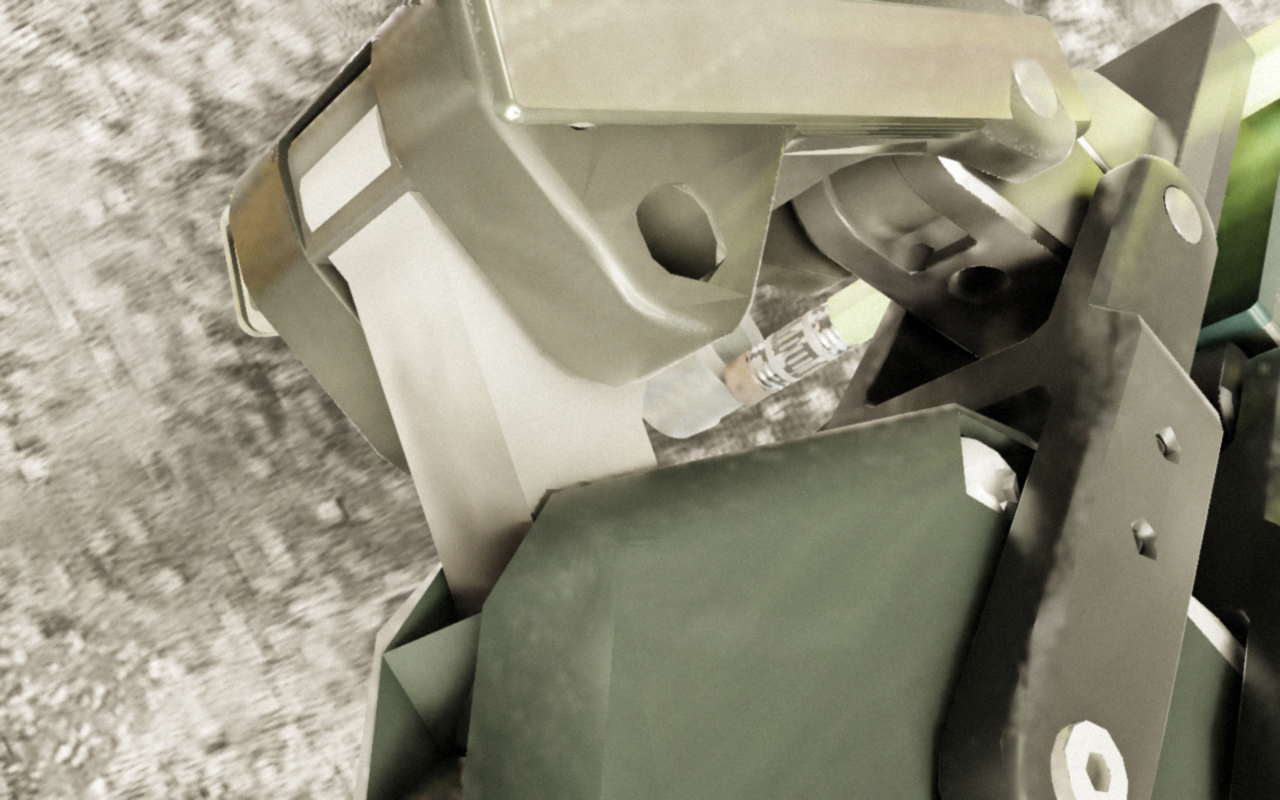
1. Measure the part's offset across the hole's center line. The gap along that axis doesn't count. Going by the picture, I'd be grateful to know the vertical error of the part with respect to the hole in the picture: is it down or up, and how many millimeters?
Down, 5.8 mm
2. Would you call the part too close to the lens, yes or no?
Yes
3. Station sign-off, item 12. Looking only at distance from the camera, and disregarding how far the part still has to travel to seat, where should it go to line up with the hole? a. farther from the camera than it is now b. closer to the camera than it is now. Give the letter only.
a
